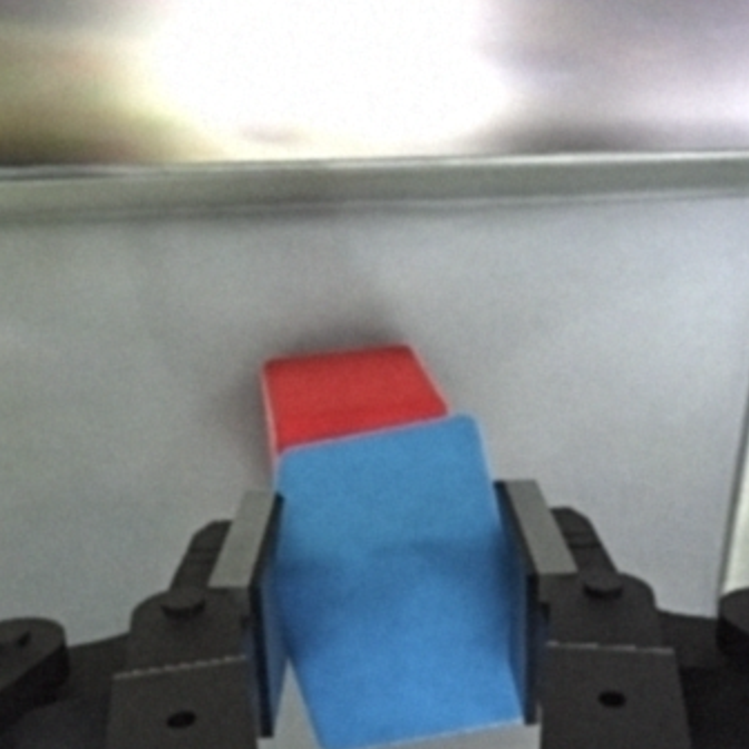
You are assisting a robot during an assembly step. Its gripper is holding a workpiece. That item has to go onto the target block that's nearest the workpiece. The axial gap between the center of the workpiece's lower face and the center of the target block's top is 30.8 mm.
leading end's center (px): (398, 518)
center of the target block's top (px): (369, 498)
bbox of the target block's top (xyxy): [277, 405, 451, 587]
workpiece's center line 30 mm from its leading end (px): (403, 628)
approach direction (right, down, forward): [-0.24, -0.43, 0.87]
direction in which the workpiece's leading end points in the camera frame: [-0.05, -0.47, 0.88]
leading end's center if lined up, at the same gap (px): (400, 581)
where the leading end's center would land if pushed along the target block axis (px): (366, 441)
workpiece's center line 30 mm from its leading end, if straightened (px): (439, 620)
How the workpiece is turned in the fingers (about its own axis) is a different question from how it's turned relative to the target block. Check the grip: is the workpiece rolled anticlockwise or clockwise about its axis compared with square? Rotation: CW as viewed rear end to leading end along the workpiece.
anticlockwise
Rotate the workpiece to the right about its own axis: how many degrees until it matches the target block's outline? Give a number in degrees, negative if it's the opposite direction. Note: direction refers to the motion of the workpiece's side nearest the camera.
+10
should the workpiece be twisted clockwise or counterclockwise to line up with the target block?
clockwise
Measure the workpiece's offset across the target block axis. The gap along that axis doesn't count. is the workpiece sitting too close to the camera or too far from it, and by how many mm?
too close to the camera, 13.0 mm
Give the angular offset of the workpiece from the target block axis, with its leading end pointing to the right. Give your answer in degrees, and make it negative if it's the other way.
+11
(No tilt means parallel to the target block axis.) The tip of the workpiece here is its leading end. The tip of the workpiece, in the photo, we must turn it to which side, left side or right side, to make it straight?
left
